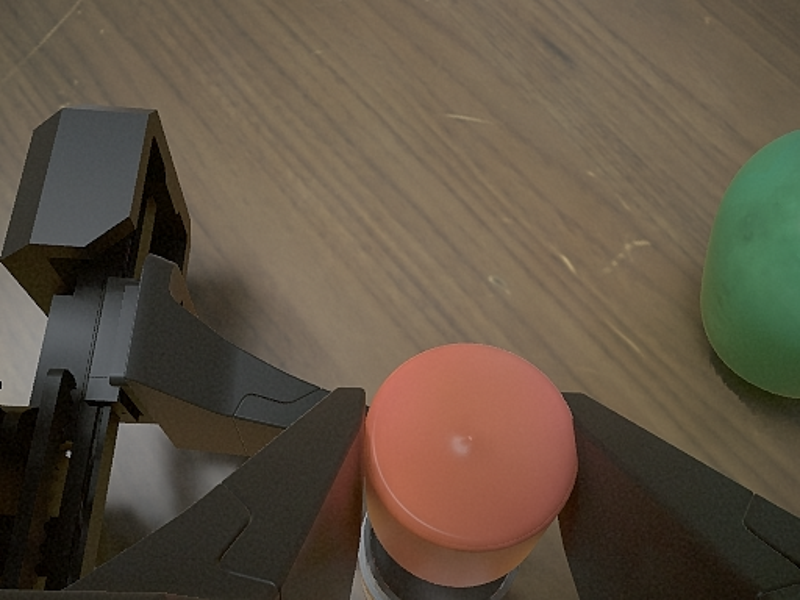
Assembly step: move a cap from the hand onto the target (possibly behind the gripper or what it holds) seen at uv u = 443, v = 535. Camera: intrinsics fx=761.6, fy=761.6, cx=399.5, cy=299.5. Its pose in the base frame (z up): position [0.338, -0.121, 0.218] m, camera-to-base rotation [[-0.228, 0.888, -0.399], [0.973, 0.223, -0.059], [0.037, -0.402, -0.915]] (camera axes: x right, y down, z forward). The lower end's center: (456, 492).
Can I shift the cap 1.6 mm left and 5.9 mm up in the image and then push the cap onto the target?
Not yet. That move goes the wrong way. Tilt the cap's tail end 6 degrees down in the image, pivoting on its lower end. Shift the cap 1.6 mm left and 5.9 mm down in the image. Then slide it straight on.
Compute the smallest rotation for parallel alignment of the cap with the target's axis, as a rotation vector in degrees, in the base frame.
[-3, 5, 0]
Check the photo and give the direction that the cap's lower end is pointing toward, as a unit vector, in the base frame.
[0.09, 0.04, -0.99]
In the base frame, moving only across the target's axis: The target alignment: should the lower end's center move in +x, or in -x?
+x
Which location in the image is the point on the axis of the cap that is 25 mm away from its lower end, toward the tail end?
(472, 436)
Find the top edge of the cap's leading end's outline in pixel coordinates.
(453, 407)
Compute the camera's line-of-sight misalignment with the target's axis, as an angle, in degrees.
8 degrees
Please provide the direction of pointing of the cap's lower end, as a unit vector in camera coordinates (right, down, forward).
[-0.01, 0.49, 0.87]
